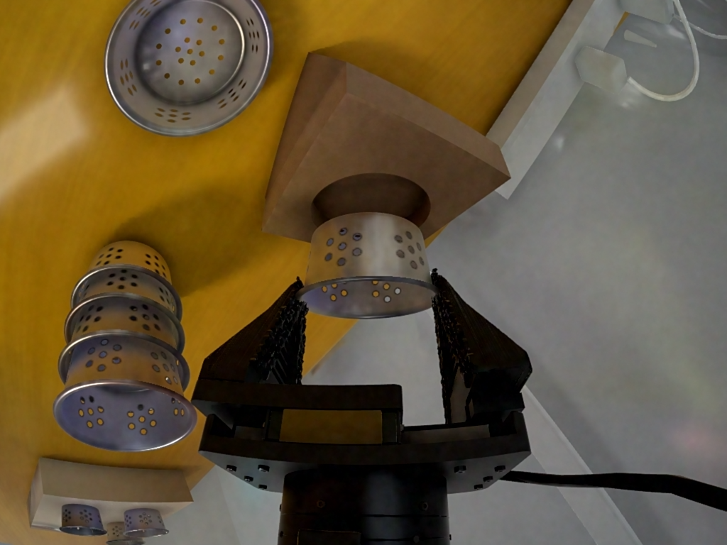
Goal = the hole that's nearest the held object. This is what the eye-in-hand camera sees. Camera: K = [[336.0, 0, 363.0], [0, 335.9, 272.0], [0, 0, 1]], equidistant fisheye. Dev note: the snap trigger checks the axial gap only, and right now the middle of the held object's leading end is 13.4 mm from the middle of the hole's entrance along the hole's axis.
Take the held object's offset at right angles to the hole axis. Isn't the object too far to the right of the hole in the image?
No
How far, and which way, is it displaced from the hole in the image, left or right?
2.8 mm left
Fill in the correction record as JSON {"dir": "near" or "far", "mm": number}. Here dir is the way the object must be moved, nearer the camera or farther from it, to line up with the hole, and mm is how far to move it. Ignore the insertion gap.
{"dir": "near", "mm": 4.5}
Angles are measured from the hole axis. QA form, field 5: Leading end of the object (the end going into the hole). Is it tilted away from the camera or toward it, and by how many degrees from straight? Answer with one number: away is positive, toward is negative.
-4.7°
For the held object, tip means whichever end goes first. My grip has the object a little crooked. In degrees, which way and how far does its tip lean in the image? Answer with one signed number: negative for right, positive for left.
-1.8°
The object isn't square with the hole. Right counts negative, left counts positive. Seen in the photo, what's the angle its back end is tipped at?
1.8°
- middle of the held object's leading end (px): x=367, y=238
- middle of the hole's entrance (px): x=370, y=213
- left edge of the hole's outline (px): x=311, y=217
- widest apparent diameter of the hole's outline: 120 px
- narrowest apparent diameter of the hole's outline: 70 px
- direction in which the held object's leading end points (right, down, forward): [-0.02, -0.94, 0.35]
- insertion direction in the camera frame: [-0.04, -0.90, 0.42]
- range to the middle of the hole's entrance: 18.5 cm
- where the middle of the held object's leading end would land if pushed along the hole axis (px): x=366, y=218
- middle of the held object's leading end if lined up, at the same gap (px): x=372, y=233
